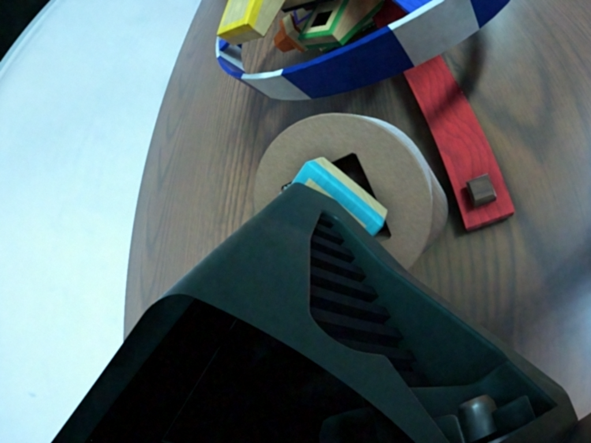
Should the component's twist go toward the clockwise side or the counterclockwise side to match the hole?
clockwise
